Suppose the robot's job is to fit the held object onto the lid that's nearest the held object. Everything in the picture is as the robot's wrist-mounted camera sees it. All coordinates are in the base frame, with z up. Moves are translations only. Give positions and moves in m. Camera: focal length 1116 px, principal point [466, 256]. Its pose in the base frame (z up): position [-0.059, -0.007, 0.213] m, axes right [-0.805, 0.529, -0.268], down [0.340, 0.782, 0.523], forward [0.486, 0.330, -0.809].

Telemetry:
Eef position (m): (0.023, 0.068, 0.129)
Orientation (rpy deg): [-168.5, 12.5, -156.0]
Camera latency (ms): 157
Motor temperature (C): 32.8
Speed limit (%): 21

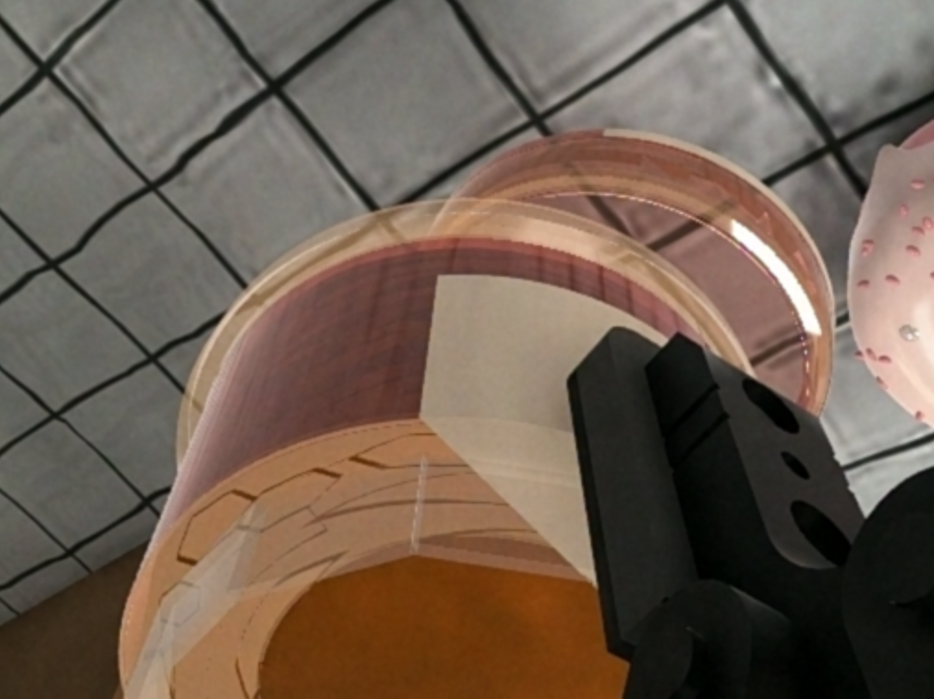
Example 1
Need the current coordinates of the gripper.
(0.023, 0.068, 0.129)

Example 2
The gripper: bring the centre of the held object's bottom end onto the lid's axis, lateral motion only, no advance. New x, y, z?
(0.016, 0.082, 0.129)
